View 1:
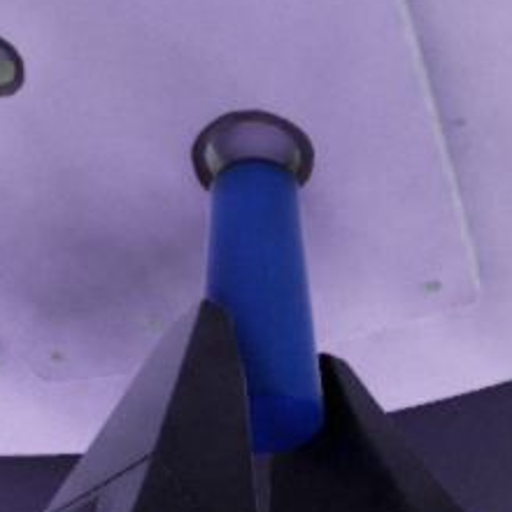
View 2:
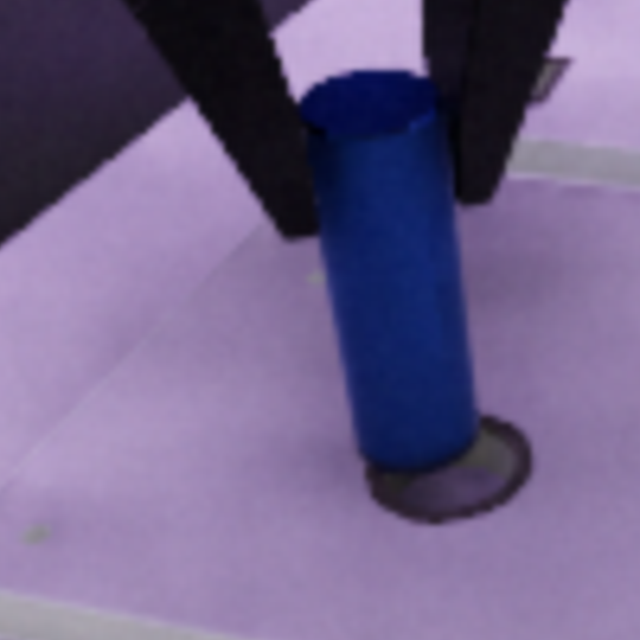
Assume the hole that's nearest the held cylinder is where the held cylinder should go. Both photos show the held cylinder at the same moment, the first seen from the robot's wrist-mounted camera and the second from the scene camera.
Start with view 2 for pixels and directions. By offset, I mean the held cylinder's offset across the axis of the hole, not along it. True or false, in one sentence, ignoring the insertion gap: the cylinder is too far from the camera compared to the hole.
True, it is too far from the camera.
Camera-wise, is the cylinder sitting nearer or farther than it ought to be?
farther
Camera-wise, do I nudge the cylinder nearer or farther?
nearer
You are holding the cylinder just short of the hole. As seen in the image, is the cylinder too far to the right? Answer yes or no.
No
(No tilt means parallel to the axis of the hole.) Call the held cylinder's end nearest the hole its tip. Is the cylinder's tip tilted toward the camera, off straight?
No.
